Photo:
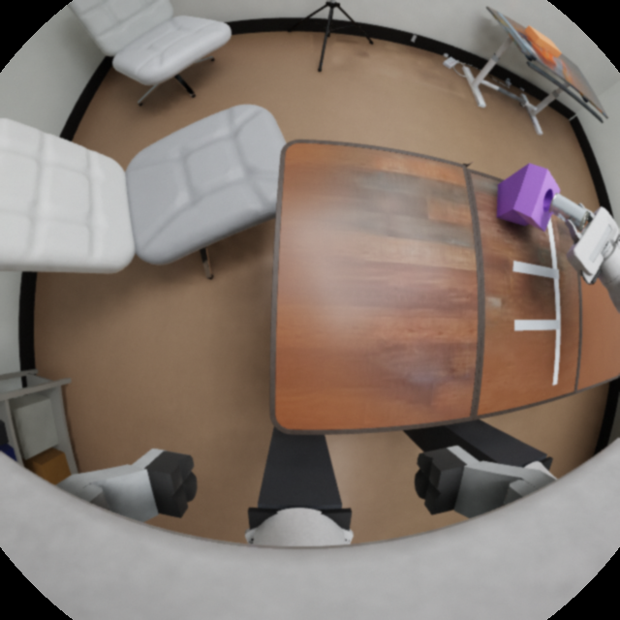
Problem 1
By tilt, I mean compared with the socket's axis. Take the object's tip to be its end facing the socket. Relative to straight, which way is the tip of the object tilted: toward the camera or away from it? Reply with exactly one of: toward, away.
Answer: toward
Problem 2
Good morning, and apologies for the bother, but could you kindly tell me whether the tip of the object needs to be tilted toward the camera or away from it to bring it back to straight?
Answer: Away
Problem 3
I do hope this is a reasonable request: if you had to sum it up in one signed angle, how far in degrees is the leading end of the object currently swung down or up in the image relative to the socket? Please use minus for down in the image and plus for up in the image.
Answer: +6°
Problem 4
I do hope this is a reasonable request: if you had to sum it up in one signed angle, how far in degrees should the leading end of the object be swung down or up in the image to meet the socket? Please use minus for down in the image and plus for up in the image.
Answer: -6°
